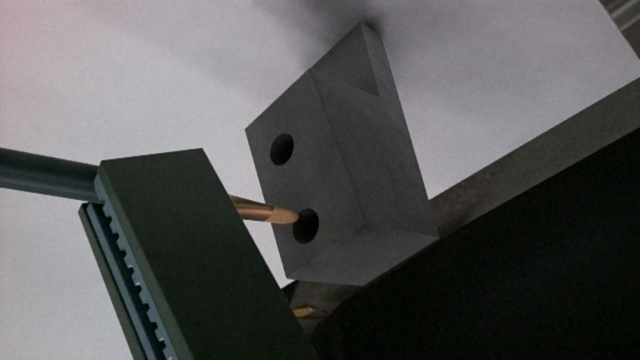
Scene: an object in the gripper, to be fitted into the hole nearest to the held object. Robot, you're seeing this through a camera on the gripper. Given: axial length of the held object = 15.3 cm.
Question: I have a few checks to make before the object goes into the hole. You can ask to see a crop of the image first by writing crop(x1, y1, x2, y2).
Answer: crop(230, 180, 330, 280)
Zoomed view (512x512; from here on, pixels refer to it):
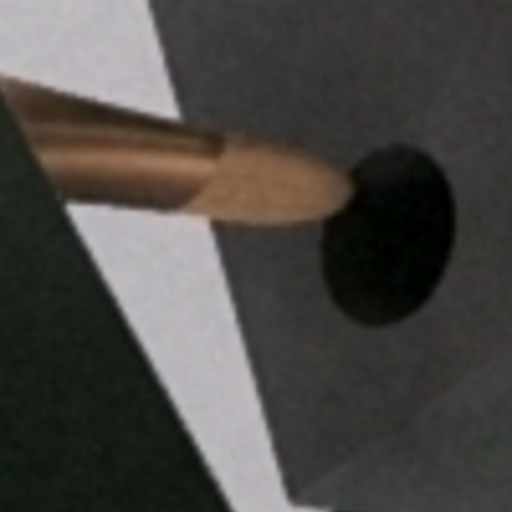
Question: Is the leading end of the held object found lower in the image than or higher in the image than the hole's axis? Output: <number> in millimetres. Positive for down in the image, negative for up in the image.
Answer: -1.4
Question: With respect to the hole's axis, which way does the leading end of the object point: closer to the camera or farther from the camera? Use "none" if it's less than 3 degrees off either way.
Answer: closer
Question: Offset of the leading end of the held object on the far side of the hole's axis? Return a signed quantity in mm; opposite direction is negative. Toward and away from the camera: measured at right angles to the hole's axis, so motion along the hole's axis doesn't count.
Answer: +2.0
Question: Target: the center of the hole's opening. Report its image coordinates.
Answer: x=386, y=235
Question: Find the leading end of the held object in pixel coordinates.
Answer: x=347, y=198
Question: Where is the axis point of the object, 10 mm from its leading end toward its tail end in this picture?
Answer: x=166, y=167
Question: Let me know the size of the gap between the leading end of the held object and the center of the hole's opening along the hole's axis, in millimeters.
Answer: 1.2
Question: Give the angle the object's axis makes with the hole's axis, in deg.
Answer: 15
